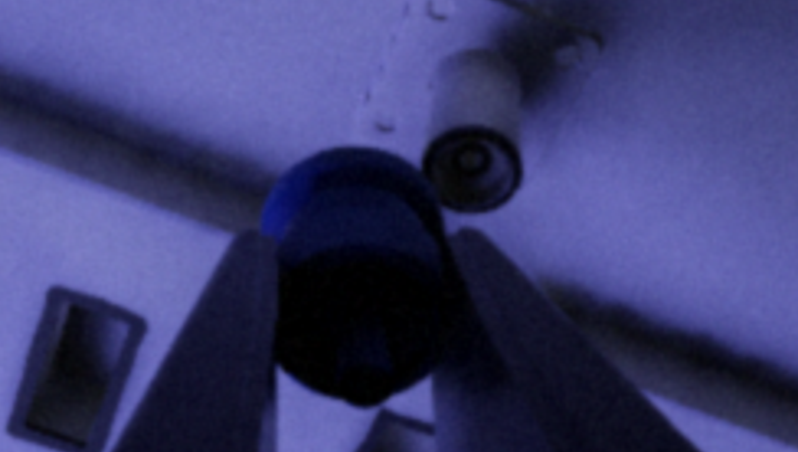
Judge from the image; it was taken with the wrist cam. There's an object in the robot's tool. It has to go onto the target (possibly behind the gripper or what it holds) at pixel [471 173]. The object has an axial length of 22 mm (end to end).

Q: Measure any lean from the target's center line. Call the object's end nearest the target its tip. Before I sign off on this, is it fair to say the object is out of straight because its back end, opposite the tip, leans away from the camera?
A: No
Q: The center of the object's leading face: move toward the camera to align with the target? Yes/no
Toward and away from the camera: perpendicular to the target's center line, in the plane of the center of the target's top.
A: yes
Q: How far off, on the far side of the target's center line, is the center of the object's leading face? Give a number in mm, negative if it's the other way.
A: +2.3
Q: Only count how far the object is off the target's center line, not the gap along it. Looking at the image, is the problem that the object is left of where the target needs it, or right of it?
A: It's left of it.
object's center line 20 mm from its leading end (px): (369, 374)
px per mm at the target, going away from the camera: 10.5
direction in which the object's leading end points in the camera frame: [-0.03, -0.54, 0.84]
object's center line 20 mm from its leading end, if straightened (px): (321, 385)
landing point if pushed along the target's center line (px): (359, 185)
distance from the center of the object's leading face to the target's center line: 9.4 mm
